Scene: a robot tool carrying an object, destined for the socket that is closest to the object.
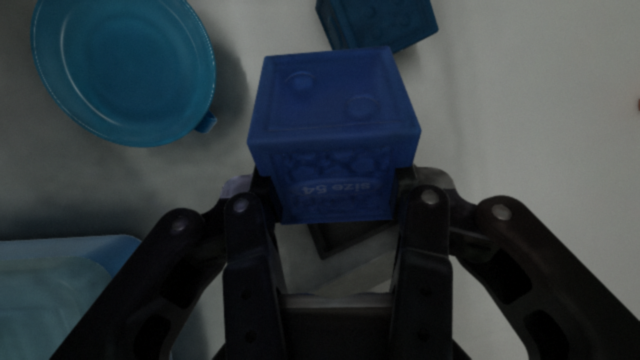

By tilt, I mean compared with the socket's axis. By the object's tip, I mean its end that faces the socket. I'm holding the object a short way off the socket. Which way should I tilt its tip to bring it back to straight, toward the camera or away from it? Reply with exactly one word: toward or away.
toward
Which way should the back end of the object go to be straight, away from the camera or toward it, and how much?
Away from the camera, 4 degrees.
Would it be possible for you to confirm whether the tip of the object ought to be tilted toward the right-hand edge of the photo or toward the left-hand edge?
It ought to be tilted toward the right-hand edge.
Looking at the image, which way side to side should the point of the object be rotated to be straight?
Right
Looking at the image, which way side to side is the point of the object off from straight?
Left
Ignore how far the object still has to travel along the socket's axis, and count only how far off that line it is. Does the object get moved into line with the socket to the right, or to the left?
right
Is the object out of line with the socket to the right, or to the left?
left
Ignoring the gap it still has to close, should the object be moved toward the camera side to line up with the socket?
No
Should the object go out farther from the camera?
Yes
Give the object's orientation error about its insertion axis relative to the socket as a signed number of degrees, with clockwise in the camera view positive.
19°
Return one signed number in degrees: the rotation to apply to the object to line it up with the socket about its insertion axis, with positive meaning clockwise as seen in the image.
-19
